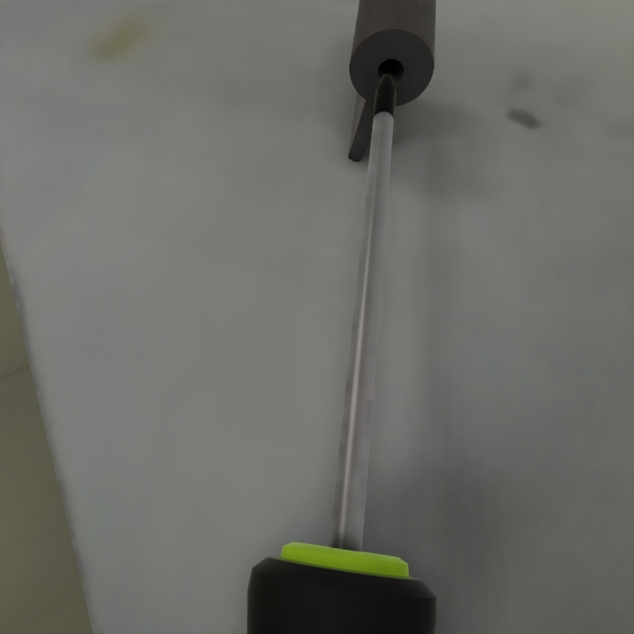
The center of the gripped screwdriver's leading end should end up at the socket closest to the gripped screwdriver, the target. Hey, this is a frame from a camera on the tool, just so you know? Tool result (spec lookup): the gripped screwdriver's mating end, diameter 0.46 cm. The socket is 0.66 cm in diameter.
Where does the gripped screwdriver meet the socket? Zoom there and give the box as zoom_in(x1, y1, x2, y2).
zoom_in(280, 0, 520, 240)
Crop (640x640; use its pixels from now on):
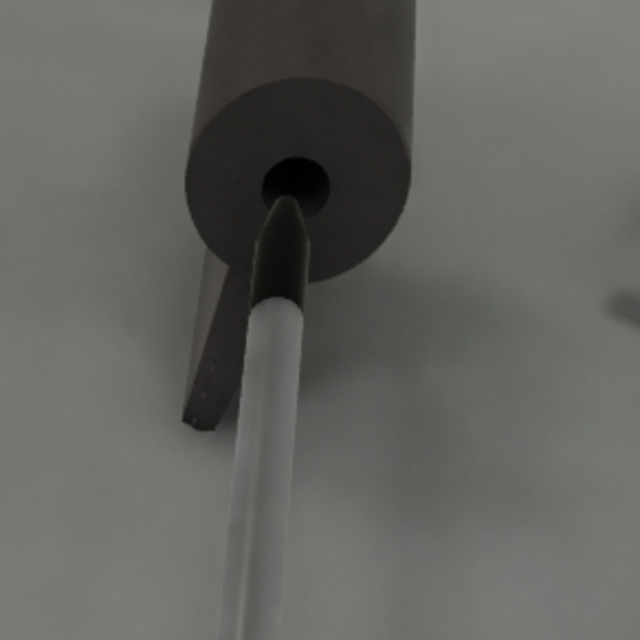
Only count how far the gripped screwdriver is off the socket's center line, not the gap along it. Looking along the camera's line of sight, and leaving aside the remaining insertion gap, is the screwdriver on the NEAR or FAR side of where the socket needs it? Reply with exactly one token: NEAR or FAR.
NEAR
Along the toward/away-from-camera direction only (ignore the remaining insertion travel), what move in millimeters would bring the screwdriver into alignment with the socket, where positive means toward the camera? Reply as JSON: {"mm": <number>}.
{"mm": -7.1}
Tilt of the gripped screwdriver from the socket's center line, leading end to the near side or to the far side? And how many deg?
0.7 degrees to the far side
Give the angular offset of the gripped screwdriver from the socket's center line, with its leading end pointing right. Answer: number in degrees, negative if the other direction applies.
-0.3
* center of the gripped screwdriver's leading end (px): (286, 202)
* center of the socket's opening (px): (295, 189)
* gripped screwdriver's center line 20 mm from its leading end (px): (271, 364)
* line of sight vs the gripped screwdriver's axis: 34.5 degrees
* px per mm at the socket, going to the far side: 9.8
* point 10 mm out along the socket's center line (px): (289, 259)
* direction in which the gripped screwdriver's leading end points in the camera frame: [0.13, -0.89, 0.44]
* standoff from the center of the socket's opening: 11.9 mm
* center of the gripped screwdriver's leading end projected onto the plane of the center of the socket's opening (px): (295, 116)
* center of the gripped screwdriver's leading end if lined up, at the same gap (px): (287, 274)
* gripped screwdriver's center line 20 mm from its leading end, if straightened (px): (270, 366)
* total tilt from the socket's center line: 0.7 degrees
